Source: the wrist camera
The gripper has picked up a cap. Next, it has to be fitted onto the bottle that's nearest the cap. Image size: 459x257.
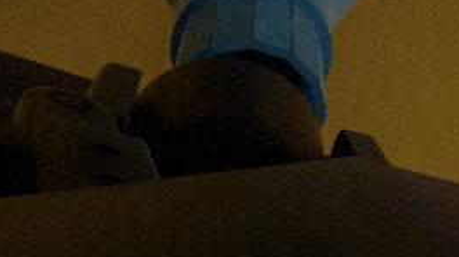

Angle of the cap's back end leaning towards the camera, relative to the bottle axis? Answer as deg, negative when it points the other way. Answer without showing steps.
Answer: 6.4
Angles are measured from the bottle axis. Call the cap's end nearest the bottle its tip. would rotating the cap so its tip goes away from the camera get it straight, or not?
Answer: no
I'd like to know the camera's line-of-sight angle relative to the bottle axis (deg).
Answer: 31.2
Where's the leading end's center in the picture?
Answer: [221, 150]
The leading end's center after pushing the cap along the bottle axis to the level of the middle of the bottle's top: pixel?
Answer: [226, 108]
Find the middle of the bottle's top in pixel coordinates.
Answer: [246, 110]
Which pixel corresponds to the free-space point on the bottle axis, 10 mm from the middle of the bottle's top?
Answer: [244, 137]
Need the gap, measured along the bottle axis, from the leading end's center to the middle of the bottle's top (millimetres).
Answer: 15.4
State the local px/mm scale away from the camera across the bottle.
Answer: 4.3
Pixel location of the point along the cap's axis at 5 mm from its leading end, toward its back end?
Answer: [220, 163]
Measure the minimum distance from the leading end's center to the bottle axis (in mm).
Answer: 4.1
